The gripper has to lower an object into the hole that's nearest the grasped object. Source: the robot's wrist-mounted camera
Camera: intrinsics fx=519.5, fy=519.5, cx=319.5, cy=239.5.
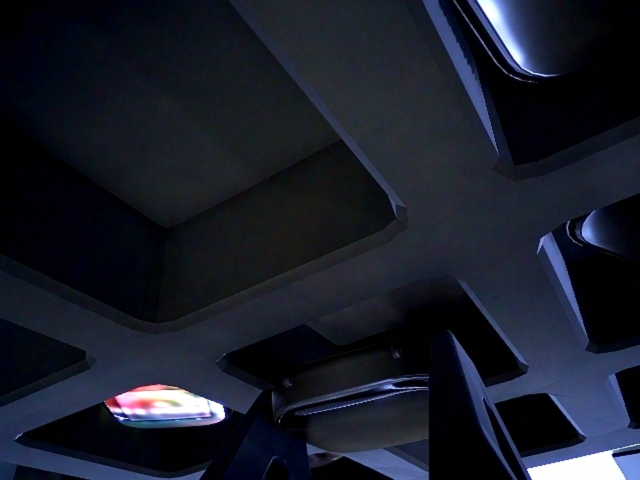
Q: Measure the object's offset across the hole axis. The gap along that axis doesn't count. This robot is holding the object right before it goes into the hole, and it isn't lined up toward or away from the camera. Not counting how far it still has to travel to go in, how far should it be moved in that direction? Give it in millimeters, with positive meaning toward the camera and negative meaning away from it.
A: -3.7 mm

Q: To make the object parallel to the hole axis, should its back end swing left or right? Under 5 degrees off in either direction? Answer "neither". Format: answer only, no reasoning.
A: neither

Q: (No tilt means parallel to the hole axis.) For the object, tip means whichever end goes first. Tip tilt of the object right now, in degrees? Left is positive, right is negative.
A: +2°

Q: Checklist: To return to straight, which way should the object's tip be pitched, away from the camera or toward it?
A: The tip should be pitched 4° away from the camera.

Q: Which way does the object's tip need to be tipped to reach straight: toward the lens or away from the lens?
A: Away from the lens, by 4°.

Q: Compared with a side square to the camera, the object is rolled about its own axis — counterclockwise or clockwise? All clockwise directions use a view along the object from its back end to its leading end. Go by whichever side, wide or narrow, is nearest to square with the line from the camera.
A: counterclockwise
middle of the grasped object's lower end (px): (373, 376)
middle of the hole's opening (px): (384, 368)
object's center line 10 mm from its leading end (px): (380, 417)
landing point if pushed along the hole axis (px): (371, 364)
